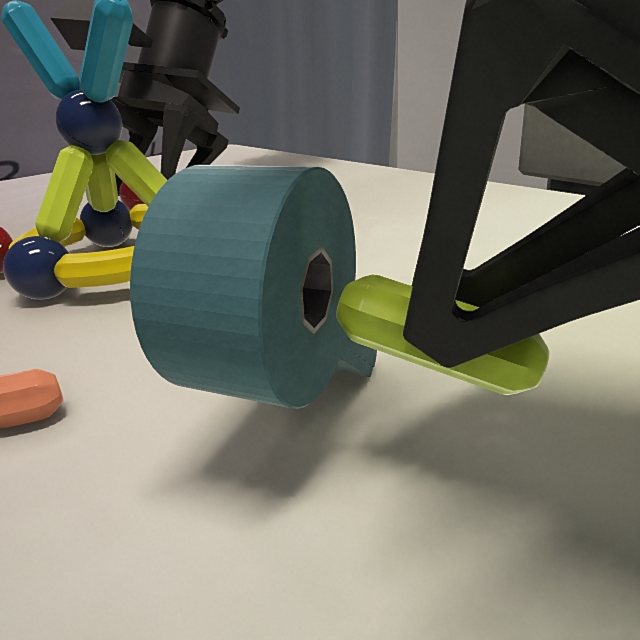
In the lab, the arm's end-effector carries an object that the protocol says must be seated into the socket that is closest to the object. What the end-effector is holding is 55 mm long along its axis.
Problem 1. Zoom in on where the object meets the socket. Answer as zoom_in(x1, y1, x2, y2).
zoom_in(210, 150, 540, 480)
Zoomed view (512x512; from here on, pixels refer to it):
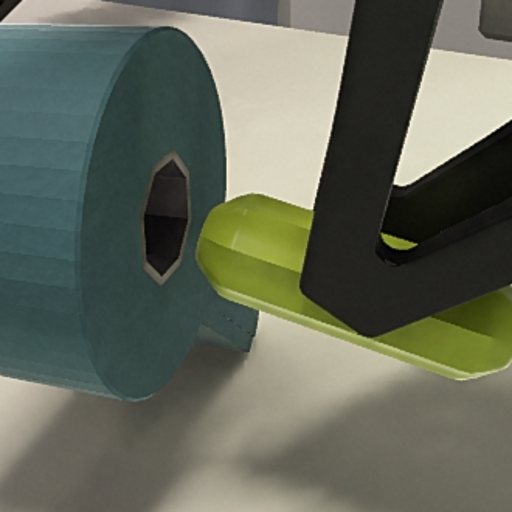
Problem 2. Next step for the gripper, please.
Swing the object's back end 12° up in the image and 8° closer to the camera, pivoting on its leading end. Move the object 2.1 mm up in the image and 2.8 mm closer to the camera. Then push it straight in.
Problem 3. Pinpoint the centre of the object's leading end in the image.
[206, 234]
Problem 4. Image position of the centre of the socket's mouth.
[167, 218]
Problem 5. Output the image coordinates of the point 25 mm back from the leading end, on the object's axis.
[341, 280]
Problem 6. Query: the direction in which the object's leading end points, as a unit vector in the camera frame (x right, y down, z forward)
[-0.92, -0.32, 0.22]
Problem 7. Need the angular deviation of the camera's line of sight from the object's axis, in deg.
79
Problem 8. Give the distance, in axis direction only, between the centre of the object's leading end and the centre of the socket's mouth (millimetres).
6.6
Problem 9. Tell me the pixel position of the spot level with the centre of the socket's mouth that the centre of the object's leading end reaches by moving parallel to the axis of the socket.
[171, 230]
